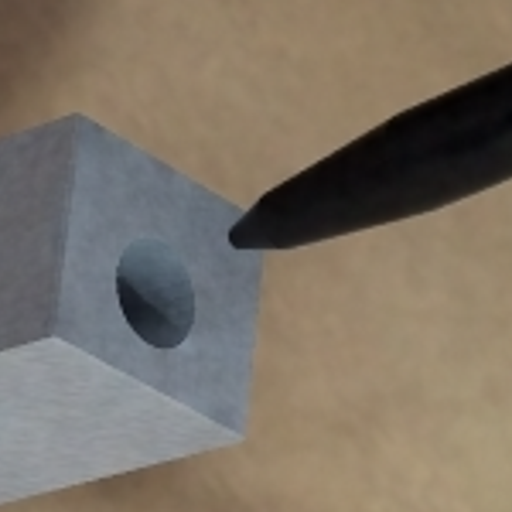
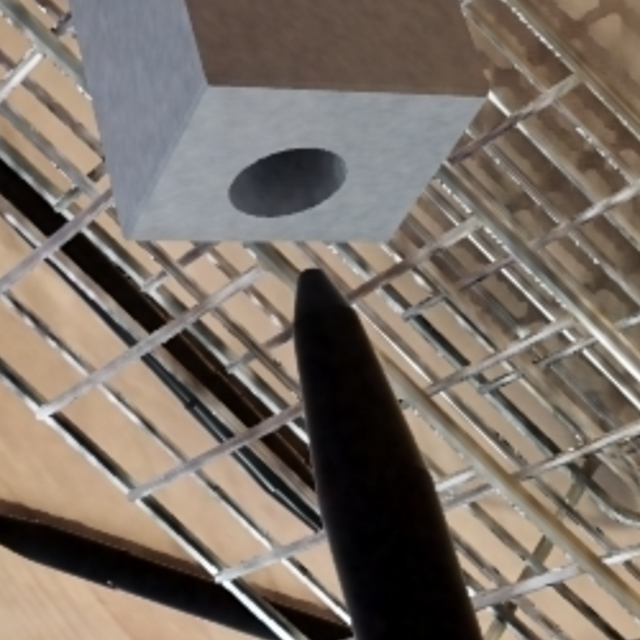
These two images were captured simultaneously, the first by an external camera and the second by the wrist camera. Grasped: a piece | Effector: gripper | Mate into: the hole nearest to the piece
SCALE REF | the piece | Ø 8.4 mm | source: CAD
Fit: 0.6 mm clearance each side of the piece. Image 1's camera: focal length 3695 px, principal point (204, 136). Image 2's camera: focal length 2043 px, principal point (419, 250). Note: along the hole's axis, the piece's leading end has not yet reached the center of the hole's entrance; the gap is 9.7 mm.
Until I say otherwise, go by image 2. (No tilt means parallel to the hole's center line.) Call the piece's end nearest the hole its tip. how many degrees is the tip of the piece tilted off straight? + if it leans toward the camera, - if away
-5°

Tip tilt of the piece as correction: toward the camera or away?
As correction, the tip should be tilted 5° toward the camera.

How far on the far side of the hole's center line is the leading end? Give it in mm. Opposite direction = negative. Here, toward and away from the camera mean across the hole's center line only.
-2.3

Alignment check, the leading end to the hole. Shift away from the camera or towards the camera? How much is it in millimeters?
away, 2.3 mm
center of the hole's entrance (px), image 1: (156, 293)
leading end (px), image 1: (234, 239)
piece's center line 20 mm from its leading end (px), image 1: (420, 160)
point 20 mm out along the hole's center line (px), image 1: (340, 238)
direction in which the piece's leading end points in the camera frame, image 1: [-0.72, 0.33, 0.61]
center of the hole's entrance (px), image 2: (288, 183)
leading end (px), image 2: (309, 272)
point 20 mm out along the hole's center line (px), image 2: (350, 403)
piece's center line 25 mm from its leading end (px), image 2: (393, 560)
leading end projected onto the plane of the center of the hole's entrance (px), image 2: (280, 168)
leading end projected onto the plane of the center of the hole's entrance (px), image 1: (147, 266)

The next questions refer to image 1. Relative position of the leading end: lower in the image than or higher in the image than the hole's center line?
higher

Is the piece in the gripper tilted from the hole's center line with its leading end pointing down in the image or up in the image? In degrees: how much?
down, 5 deg

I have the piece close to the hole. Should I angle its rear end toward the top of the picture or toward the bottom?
Bottom
